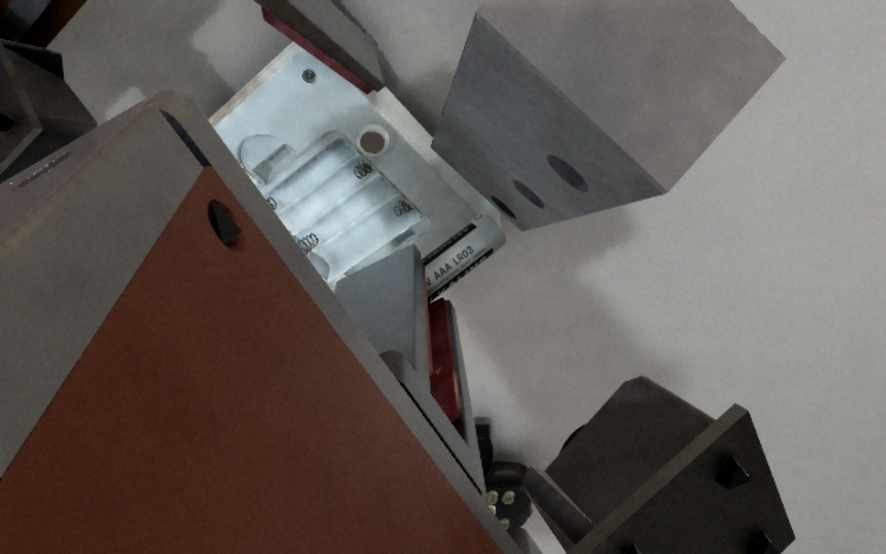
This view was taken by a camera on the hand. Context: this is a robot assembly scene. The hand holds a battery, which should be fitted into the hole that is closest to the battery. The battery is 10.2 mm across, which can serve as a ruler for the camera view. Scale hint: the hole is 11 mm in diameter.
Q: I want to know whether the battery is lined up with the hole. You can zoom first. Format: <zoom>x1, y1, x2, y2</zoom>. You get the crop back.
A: <zoom>380, 150, 560, 330</zoom>
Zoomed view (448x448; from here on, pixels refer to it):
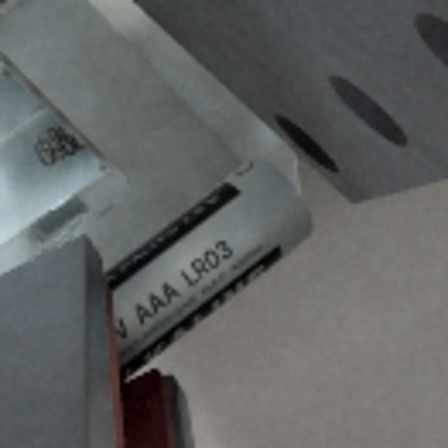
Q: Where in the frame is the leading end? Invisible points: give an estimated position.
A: (286, 193)
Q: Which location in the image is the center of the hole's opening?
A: (368, 111)
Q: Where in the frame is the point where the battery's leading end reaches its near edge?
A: (296, 183)
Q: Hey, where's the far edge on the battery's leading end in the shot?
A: (276, 203)
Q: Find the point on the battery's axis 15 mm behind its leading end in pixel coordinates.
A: (175, 279)
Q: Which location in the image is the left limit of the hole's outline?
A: (329, 76)
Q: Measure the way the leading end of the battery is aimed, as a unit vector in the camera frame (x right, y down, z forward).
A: [0.78, -0.60, 0.19]
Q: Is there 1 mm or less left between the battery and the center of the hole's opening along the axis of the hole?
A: No
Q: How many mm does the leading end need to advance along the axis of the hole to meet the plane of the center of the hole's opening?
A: 12.3 mm
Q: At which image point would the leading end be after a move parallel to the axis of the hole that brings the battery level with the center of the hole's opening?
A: (363, 106)
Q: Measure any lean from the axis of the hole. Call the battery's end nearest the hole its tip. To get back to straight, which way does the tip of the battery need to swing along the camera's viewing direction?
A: Toward the camera
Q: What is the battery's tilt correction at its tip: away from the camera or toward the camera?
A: The tip needs 9° toward the camera.
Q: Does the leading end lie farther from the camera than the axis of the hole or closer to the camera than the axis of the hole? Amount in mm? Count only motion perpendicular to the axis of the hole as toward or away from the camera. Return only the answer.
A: 0.1 mm closer
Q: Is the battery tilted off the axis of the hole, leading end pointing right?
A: Yes
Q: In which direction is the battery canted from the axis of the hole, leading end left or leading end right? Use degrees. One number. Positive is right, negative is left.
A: 10
